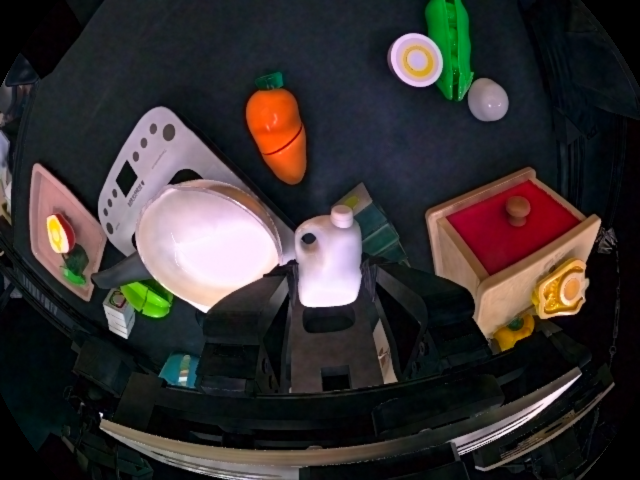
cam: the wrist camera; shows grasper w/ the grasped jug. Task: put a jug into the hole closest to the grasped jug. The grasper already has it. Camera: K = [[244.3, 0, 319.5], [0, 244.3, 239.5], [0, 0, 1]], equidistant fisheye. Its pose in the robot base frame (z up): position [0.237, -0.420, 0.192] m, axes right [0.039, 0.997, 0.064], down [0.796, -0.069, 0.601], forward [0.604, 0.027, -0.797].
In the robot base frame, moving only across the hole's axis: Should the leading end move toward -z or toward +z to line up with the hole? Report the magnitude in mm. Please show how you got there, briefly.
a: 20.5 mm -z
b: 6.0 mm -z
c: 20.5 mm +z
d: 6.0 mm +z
Move to the right ≈ -0.8 mm, along [-0.03, 1.00, 0.03]
Move further from the camera ≈ 6.0 mm, along [0.00, 0.03, -1.00]
z: -0.8 × 0.03 + 6.0 × -1.0 = -6.0 mm
Answer: b
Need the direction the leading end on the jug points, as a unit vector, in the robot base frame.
[1.00, -0.04, -0.01]
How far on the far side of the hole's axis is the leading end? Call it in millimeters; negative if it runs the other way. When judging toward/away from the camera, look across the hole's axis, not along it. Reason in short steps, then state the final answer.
Leading end at (328, 292), hole at (328, 317)
Gap along the axis ≈ 40.8 mm
Pushed straight in, it lands at (330, 323)
Its miss has a component of 5.7 px nearer to the camera
Scale that way ≈ 0.95 px/mm
Offset = 5.7 / 0.95 = 6.0 mm
Answer: -6.0
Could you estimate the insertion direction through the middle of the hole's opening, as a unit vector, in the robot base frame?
[1.00, 0.03, 0.00]
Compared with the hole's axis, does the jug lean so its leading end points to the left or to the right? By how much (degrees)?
4° left
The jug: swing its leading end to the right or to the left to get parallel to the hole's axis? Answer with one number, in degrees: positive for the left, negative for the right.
-4
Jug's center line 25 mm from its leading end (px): (329, 267)
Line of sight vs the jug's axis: 40°
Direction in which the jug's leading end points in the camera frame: [0.00, 0.79, 0.61]
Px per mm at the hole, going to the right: 1.2
